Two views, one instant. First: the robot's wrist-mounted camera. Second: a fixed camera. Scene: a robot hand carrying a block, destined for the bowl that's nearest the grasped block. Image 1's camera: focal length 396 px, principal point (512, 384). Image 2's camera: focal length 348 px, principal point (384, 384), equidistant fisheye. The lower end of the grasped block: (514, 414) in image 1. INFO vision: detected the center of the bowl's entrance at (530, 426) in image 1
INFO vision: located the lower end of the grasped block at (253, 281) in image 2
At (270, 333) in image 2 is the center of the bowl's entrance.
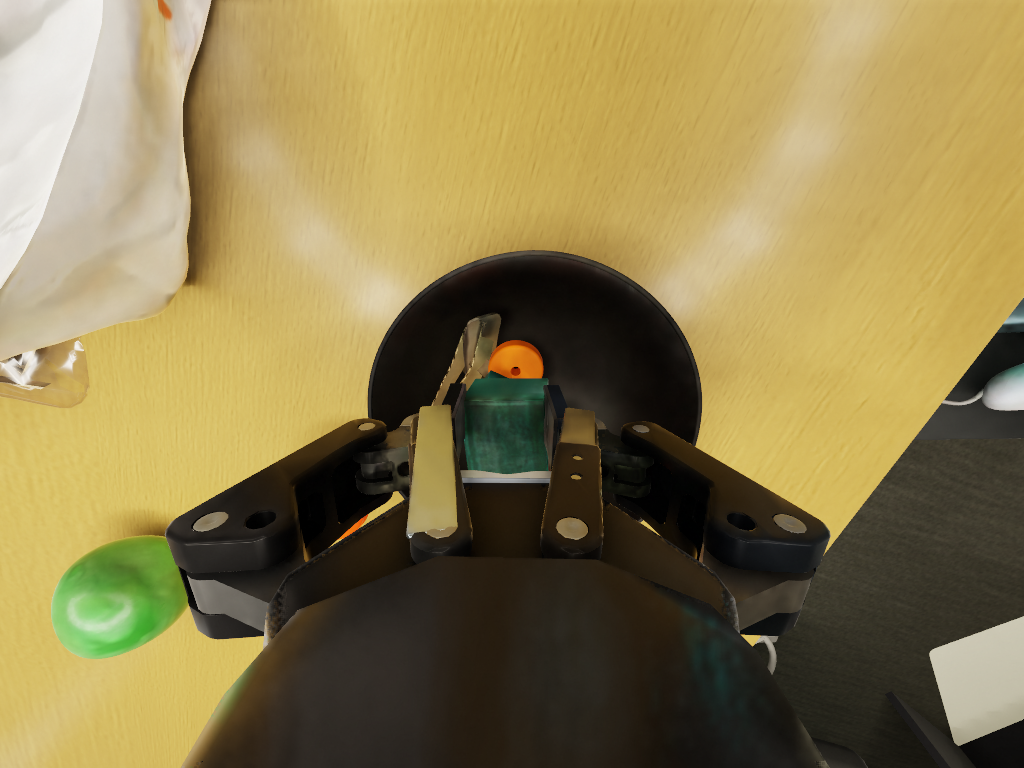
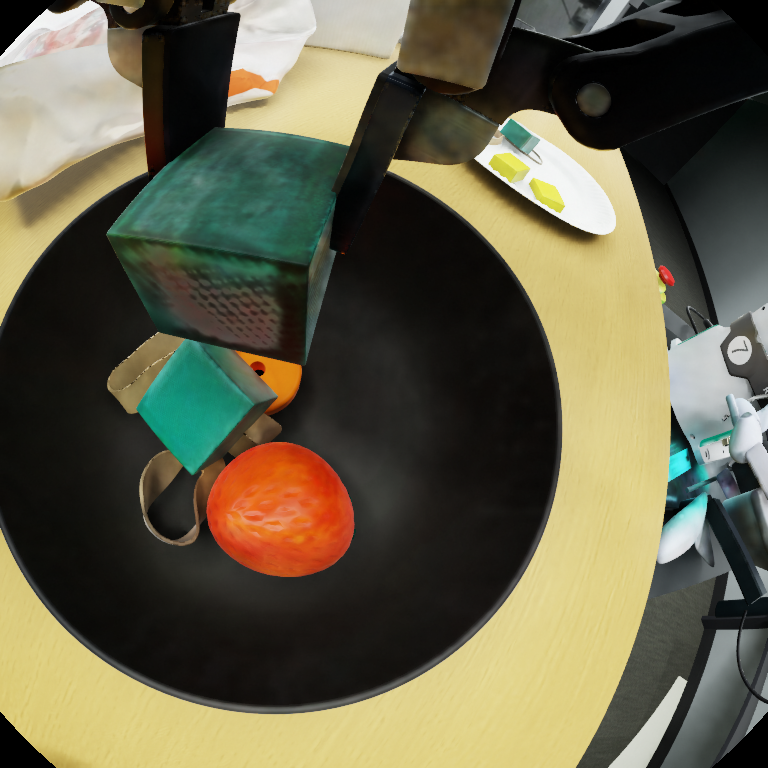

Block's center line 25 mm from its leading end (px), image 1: (508, 438)
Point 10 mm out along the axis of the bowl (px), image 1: (530, 436)
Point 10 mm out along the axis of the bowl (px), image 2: (270, 309)
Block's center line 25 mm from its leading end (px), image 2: (247, 196)
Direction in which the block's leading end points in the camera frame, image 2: [-0.24, 0.41, 0.88]
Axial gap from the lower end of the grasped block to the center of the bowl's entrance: 5 mm
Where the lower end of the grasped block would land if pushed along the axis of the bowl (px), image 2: (253, 293)
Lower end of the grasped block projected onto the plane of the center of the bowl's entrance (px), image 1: (514, 409)
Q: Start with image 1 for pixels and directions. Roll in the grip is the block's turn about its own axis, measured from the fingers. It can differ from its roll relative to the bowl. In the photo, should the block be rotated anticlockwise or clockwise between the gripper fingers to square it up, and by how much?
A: It should be rotated 5° clockwise between the fingers.
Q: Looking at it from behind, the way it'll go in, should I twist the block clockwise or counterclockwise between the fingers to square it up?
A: clockwise
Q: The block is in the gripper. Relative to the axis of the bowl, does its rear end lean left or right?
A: Left
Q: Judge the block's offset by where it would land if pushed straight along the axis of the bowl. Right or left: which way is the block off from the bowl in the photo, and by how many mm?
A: Left, 9 mm
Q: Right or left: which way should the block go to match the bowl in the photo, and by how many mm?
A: Right, 9 mm
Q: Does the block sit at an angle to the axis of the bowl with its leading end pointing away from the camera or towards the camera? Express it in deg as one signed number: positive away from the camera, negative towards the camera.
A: 1
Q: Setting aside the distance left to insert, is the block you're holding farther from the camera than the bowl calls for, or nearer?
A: Nearer
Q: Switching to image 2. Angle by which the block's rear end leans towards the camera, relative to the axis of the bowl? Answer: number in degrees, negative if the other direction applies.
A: -3
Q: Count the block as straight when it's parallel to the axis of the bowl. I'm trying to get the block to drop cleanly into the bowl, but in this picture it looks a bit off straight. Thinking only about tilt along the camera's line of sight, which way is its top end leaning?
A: Away from the camera
